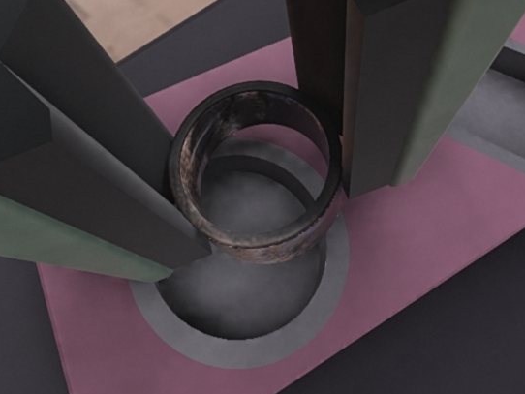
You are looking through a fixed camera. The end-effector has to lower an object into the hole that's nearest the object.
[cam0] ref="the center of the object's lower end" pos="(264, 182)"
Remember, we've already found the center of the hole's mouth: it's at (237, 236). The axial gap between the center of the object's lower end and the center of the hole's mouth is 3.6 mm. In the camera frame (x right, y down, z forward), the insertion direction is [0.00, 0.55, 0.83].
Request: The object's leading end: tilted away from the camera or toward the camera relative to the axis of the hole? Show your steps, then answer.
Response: Leading end at (264, 182)
10 mm back along its center line: (256, 164)
If it were straight, that would be at (267, 161)
The difference has a component of 3.9 px toward the camera
At about 5.31 px/mm, that's 3.9 / 5.31 = 0.7 mm
Its back end leans asin(0.7 / 10) = 4° that way, so its leading end points away from the camera
Final answer: Away
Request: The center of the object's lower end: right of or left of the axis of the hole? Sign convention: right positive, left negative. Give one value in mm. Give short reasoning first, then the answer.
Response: Leading end at (264, 182), hole at (237, 236)
Gap along the axis ≈ 3.6 mm
Pushed straight in, it lands at (263, 189)
Its miss has a component of 22.0 px right
Scale that way ≈ 5.14 px/mm
Offset = 22.0 / 5.14 = 4.3 mm
Final answer: 4.3
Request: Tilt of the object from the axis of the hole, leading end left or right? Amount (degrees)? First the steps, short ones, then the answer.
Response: Leading end at (264, 182)
10 mm back along its center line: (256, 164)
If it were straight, that would be at (267, 161)
The difference has a component of 10.8 px left
At about 5.76 px/mm, that's 10.8 / 5.76 = 1.9 mm
Its back end leans asin(1.9 / 10) = 11° that way, so its leading end points right
Final answer: Right, 11°
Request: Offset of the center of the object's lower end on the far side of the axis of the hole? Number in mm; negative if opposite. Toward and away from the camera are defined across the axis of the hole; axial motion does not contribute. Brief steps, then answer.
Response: Leading end at (264, 182), hole at (237, 236)
Gap along the axis ≈ 3.6 mm
Pushed straight in, it lands at (263, 189)
Its miss has a component of 49.5 px away from the camera
Scale that way ≈ 5.08 px/mm
Offset = 49.5 / 5.08 = 9.7 mm
Final answer: 9.7
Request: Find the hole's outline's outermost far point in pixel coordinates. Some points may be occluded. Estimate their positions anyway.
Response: (245, 155)
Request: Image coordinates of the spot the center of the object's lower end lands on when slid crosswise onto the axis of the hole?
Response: (237, 231)
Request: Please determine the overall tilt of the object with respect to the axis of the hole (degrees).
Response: 12°
